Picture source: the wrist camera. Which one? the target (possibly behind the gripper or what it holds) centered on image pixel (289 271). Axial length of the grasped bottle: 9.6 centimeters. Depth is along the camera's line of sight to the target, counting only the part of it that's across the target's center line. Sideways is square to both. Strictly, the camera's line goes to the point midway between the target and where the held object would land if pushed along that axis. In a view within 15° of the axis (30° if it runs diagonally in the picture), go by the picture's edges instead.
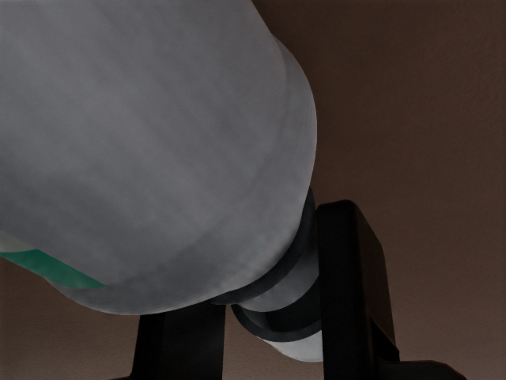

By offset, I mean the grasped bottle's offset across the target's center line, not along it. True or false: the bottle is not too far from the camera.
False

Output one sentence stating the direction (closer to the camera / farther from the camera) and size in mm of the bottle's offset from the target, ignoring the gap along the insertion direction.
The bottle is 2.0 mm farther from the camera.

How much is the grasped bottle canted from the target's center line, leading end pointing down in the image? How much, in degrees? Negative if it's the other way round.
0

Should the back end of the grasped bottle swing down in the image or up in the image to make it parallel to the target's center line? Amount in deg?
0°
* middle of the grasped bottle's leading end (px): [272, 256]
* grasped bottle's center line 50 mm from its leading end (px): [109, 105]
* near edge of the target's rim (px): [331, 309]
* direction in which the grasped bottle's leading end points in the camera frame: [0.46, 0.50, 0.73]
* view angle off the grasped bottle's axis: 36°
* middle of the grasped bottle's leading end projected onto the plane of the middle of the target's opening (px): [282, 266]
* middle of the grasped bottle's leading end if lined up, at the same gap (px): [278, 261]
